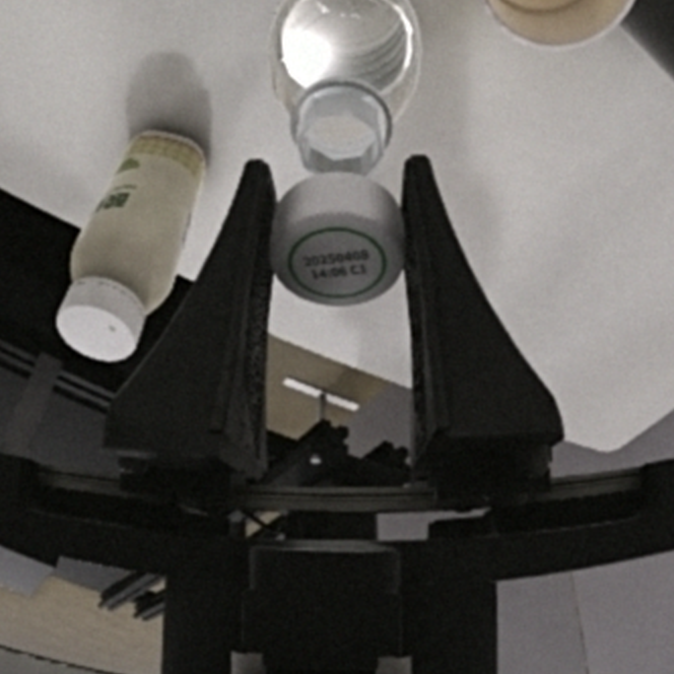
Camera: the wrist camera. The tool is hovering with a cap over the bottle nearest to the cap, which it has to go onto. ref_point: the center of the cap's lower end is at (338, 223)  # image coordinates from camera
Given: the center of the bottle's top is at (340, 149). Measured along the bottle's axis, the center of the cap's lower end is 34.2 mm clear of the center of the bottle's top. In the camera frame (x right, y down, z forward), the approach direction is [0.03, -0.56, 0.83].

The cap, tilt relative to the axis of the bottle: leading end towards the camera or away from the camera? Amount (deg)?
3° towards
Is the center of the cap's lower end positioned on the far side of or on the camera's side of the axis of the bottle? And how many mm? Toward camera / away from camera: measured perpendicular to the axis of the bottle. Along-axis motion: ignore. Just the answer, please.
0.2 mm to the far side
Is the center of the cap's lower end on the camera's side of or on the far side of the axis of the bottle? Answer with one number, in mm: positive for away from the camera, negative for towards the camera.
0.2
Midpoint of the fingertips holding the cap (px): (338, 177)
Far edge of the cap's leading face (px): (336, 268)
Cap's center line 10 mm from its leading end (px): (337, 251)
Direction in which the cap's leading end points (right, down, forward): [0.03, -0.60, 0.80]
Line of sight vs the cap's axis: 41°
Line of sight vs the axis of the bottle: 31°
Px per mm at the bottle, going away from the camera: 3.0
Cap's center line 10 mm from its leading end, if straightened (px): (337, 250)
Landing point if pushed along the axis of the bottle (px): (340, 149)
